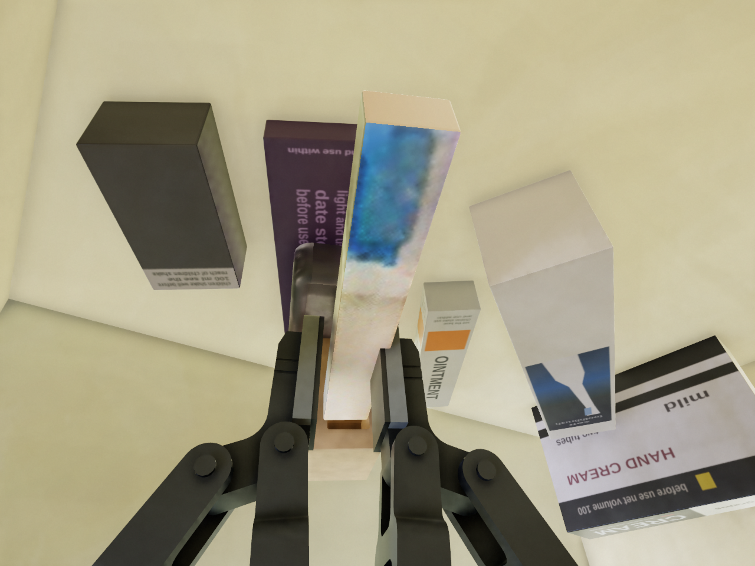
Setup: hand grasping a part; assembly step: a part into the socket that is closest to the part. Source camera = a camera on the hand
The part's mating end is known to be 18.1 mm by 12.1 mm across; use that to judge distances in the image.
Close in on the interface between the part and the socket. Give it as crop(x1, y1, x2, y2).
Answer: crop(240, 330, 420, 510)
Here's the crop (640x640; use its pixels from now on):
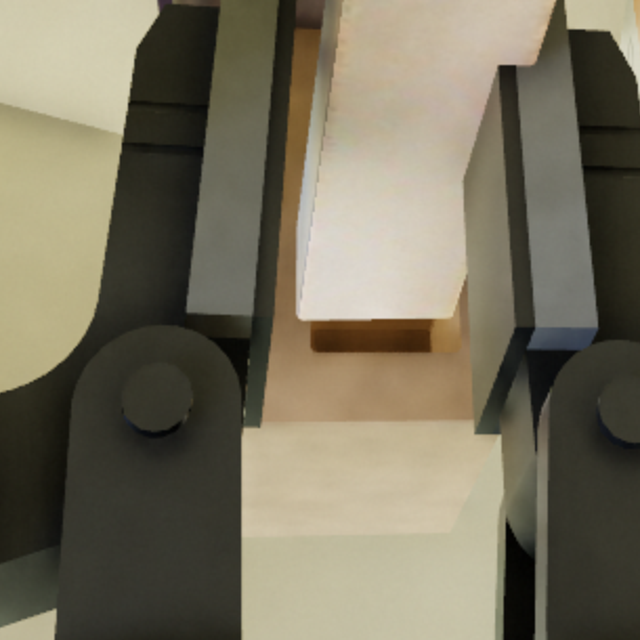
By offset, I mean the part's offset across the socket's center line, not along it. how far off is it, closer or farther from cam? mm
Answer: closer, 4.0 mm
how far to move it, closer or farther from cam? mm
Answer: farther, 4.0 mm
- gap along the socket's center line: 16.5 mm
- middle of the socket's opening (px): [385, 302]
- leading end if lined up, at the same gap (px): [401, 246]
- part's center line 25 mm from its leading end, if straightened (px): [400, 172]
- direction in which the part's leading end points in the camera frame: [-0.15, 0.64, 0.76]
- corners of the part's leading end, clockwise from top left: [296, 224], [447, 224], [453, 320], [296, 322]
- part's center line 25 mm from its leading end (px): [397, 170]
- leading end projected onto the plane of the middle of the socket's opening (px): [359, 327]
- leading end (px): [373, 272]
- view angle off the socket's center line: 24°
